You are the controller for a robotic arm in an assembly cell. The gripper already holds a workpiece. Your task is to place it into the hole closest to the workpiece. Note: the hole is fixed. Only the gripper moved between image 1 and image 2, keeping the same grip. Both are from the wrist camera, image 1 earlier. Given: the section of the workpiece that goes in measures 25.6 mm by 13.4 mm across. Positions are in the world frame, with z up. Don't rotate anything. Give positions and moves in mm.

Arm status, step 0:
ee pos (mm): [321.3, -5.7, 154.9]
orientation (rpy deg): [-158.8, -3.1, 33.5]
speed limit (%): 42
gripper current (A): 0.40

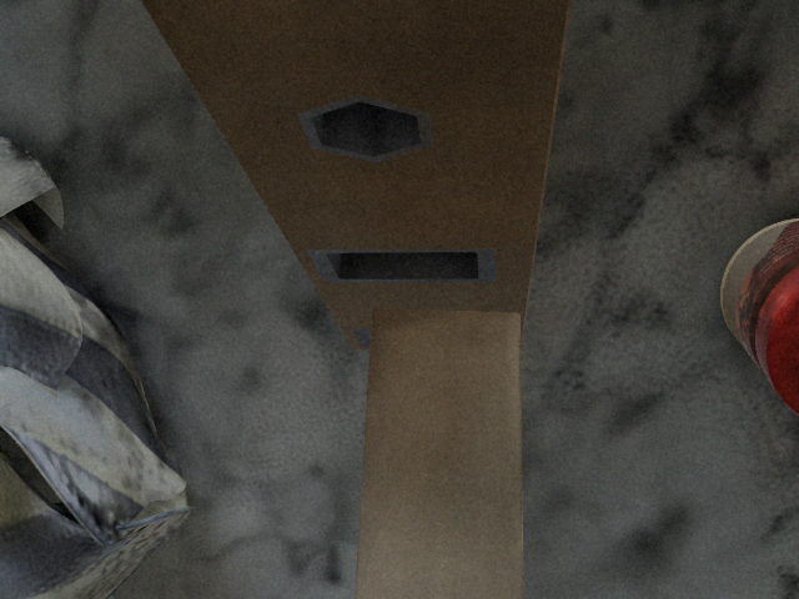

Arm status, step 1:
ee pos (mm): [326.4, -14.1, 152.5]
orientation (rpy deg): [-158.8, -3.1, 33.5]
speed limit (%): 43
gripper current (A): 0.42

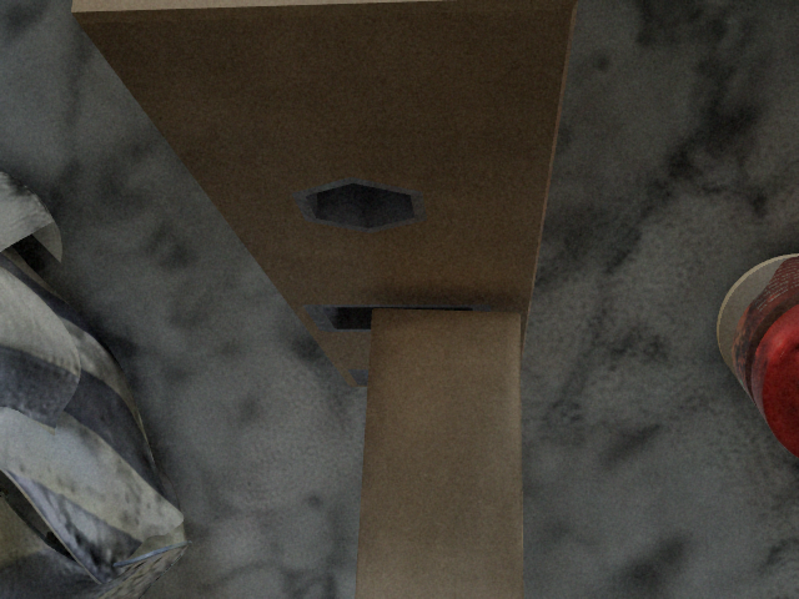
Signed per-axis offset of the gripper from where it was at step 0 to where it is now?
[5.1, -8.4, -2.4]
